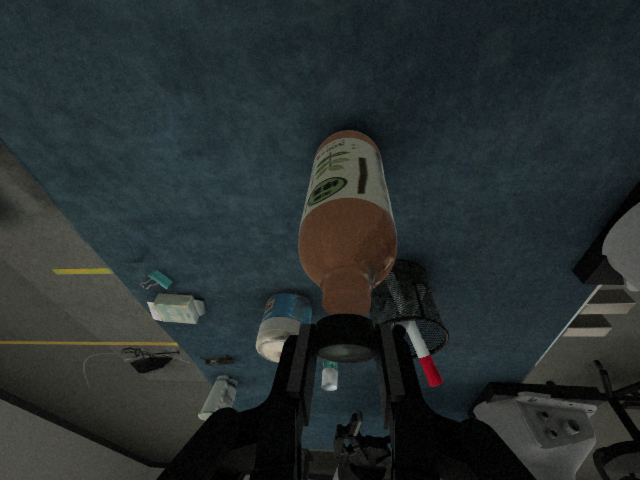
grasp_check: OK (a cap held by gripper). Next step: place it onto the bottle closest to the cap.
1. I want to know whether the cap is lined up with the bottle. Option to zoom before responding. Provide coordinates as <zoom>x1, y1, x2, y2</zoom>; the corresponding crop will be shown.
<zoom>290, 260, 400, 370</zoom>
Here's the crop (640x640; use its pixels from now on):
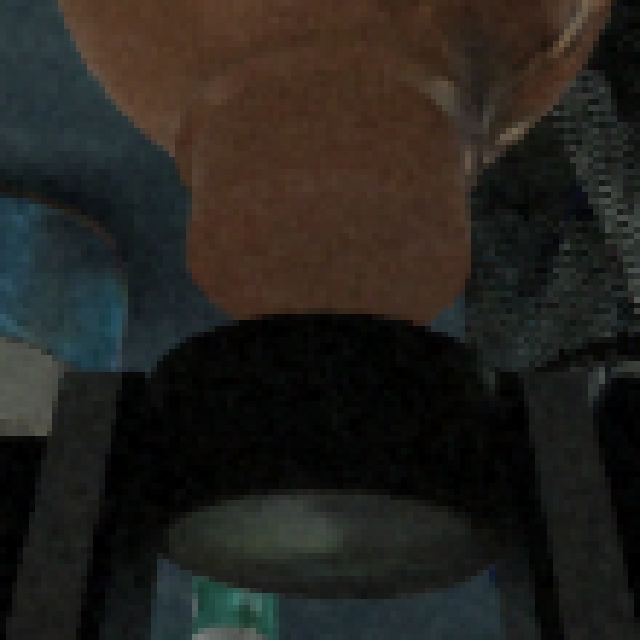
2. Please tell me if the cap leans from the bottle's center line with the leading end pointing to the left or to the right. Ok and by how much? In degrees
Right, 0.3°
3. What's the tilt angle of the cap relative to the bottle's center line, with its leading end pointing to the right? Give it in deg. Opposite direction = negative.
0.3
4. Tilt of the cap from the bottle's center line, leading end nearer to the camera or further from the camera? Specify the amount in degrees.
Nearer, 8.7°
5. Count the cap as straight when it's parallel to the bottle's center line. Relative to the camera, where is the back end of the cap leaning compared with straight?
Away from the camera
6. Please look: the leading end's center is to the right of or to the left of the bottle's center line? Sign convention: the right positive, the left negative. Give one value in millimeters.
-1
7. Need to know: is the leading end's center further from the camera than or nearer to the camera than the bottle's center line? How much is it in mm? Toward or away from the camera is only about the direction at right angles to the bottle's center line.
Further, 3 mm
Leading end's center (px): [322, 380]
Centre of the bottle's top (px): [329, 262]
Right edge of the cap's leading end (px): [498, 387]
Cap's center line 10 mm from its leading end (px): [320, 495]
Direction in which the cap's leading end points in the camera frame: [0.08, -0.75, 0.66]
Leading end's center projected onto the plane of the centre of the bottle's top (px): [323, 281]
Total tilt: 8.7°
